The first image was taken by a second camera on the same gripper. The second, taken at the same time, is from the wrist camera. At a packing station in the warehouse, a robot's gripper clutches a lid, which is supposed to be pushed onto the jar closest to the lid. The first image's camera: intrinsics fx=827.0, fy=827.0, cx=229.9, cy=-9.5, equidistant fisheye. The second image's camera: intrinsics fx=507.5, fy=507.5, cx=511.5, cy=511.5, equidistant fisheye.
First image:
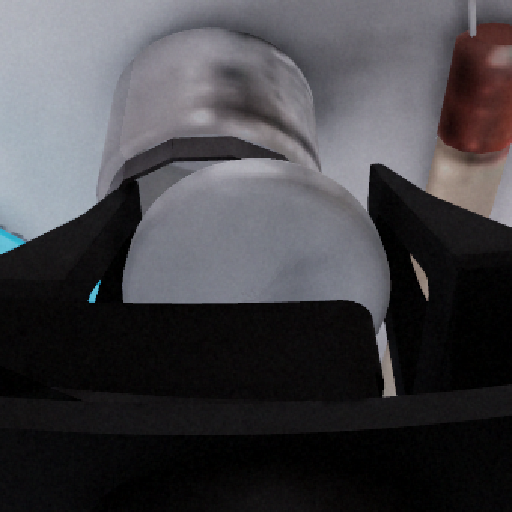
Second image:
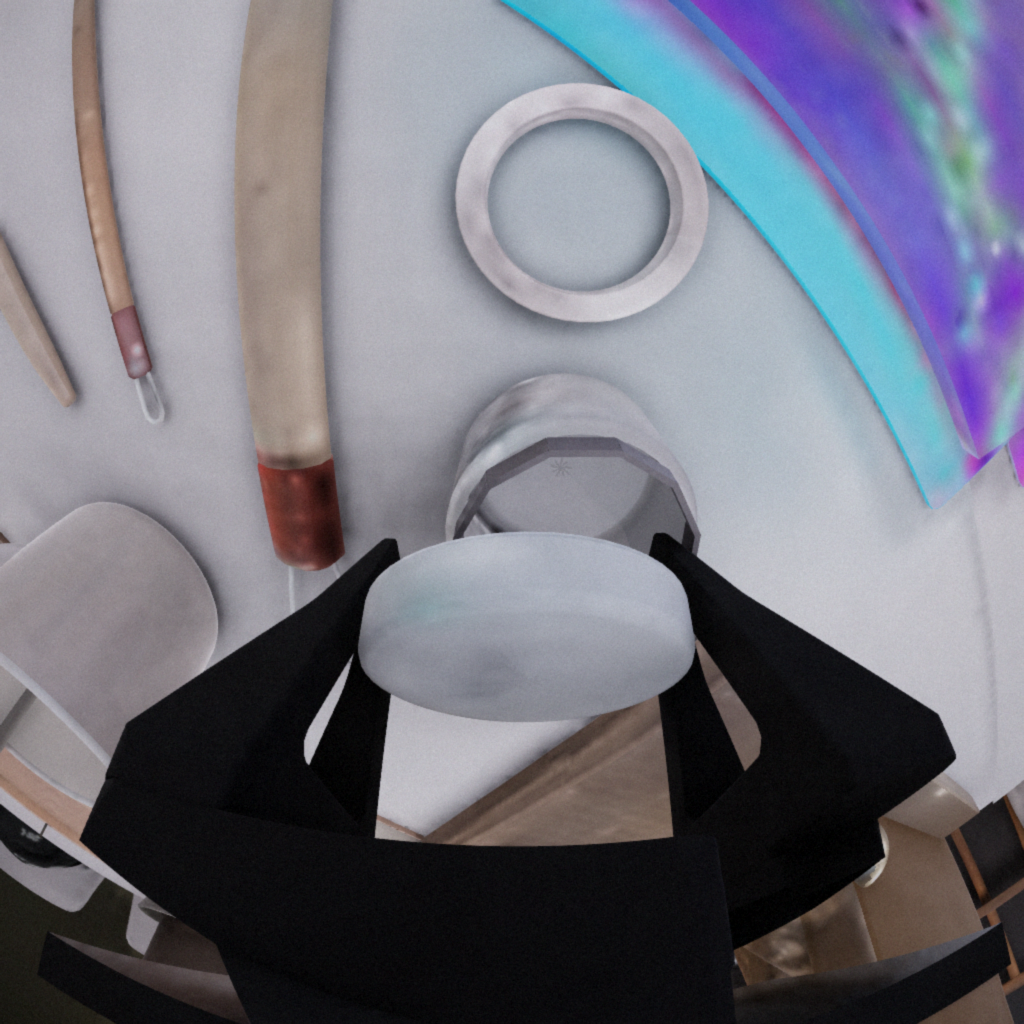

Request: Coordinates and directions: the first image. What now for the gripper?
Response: Swing the lid's back end 22 degrees away from the camera, pivoting on its leading end. Shift the lid 11 mm left and 3 mm away from the camera. Then guide it straight on.
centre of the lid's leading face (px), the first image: [256, 276]
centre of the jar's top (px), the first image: [209, 232]
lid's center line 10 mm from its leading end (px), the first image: [256, 298]
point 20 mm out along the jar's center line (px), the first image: [207, 295]
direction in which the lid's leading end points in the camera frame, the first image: [0.01, -0.16, 0.99]
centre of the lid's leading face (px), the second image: [526, 627]
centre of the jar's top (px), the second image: [578, 565]
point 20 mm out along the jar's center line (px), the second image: [589, 628]
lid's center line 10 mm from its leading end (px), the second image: [526, 676]
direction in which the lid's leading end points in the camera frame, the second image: [0.01, -0.78, 0.63]
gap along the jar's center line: 17 mm
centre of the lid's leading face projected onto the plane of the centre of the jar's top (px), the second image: [525, 575]
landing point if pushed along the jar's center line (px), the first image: [254, 225]
